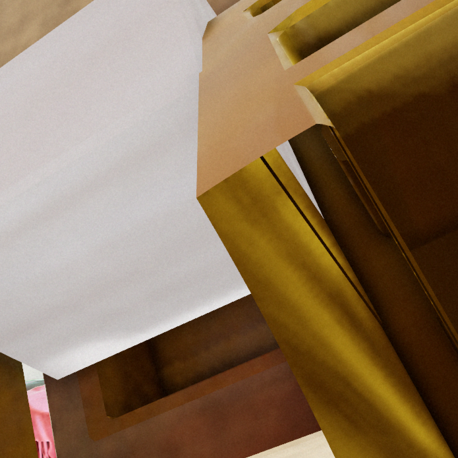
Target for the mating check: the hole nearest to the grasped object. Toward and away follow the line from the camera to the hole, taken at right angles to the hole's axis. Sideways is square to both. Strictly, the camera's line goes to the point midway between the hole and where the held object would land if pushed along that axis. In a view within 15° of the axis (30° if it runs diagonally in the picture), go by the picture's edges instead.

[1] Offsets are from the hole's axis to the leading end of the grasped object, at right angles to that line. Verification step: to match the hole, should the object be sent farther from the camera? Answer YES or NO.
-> NO

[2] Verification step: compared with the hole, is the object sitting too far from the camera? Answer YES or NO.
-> YES

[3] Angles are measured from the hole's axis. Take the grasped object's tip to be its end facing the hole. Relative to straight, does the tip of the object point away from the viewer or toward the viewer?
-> toward

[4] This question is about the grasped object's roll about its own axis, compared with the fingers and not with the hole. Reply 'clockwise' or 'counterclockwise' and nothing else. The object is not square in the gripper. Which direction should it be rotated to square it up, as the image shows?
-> counterclockwise

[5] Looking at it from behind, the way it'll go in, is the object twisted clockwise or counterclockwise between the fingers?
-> clockwise

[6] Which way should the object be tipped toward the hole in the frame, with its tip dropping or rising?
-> rising
